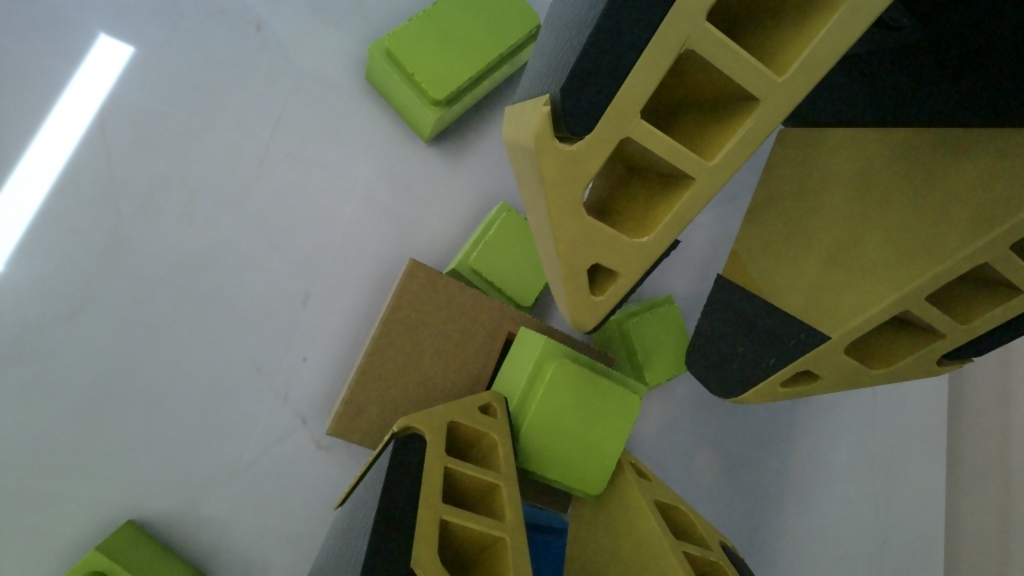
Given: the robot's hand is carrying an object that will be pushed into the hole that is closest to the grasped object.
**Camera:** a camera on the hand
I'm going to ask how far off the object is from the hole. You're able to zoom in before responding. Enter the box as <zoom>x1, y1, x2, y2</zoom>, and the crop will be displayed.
<zoom>390, 266, 700, 576</zoom>
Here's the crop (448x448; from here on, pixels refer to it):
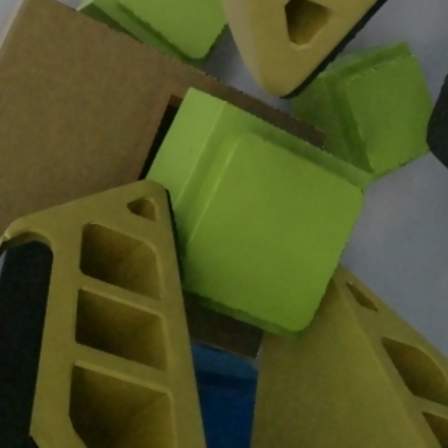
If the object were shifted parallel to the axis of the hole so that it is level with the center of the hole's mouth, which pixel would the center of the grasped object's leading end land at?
[204, 187]
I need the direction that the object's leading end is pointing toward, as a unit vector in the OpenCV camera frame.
[-0.28, -0.04, 0.96]
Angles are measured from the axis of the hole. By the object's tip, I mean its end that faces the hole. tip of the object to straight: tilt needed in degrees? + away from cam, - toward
-2°
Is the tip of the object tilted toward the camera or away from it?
away
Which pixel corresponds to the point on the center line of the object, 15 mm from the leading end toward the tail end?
[252, 217]
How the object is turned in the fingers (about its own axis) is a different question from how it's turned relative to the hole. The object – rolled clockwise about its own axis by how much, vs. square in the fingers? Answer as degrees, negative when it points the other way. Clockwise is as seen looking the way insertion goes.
1
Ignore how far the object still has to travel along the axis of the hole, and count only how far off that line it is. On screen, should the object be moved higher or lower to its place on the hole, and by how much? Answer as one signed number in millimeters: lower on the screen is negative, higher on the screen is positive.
-1.1 mm
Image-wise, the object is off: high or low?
High
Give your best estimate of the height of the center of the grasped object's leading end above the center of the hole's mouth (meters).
0.0088
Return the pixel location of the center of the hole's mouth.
[209, 194]
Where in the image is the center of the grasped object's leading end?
[222, 192]
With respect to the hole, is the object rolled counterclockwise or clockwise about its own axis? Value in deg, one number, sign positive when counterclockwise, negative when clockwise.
-1
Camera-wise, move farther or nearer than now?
Farther
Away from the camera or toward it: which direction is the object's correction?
Away from the camera.
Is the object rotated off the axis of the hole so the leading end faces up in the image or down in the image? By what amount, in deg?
11 degrees up
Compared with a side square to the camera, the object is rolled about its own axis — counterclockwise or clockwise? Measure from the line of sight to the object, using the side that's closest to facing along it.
counterclockwise
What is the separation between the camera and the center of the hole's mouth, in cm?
13.6 cm
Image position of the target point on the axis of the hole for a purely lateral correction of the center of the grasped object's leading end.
[228, 200]
